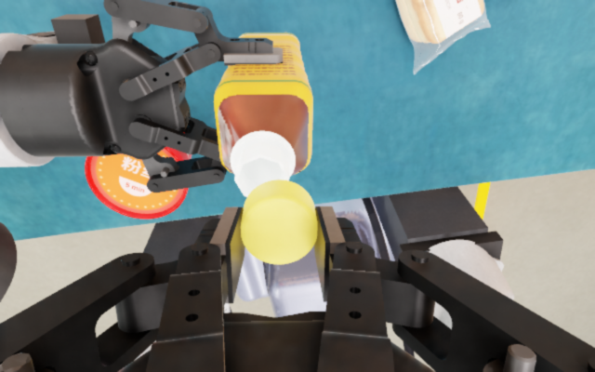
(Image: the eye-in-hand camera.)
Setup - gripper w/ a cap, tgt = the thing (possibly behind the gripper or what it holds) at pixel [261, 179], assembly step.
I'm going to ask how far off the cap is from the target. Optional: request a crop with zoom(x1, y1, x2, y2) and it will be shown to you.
zoom(210, 90, 370, 250)
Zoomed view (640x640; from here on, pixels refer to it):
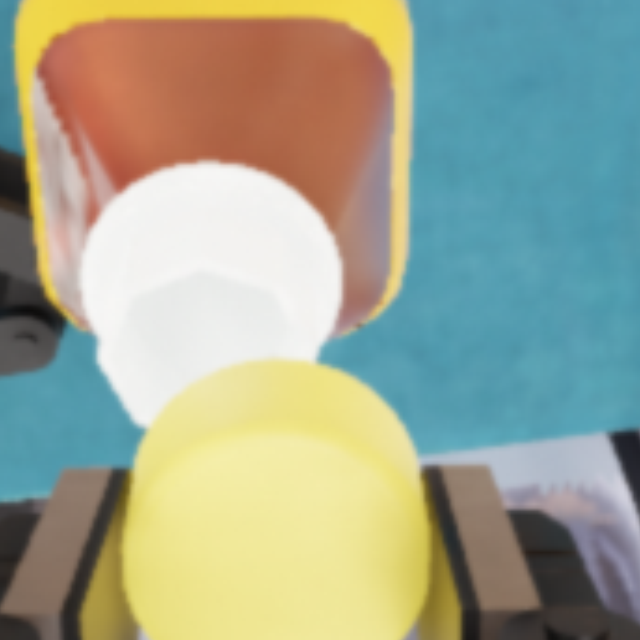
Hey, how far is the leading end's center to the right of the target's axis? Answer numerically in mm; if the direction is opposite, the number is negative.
+8.2
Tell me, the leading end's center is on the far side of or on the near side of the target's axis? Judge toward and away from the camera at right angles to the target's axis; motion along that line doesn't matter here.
far side
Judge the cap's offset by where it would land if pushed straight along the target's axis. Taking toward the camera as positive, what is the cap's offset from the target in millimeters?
-4.6 mm
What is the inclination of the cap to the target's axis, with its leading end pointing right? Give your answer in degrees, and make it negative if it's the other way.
0
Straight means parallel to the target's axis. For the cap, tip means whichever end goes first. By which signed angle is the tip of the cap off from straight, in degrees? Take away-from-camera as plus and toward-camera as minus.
+10°
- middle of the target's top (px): (207, 355)
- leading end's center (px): (276, 492)
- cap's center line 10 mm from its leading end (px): (277, 535)
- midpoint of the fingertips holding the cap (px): (278, 578)
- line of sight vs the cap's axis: 26°
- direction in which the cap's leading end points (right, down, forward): [-0.05, -0.37, 0.93]
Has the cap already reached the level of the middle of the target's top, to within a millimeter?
no
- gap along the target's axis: 20.3 mm
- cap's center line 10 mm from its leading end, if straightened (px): (277, 549)
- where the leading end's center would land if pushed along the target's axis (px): (276, 391)
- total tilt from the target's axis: 10°
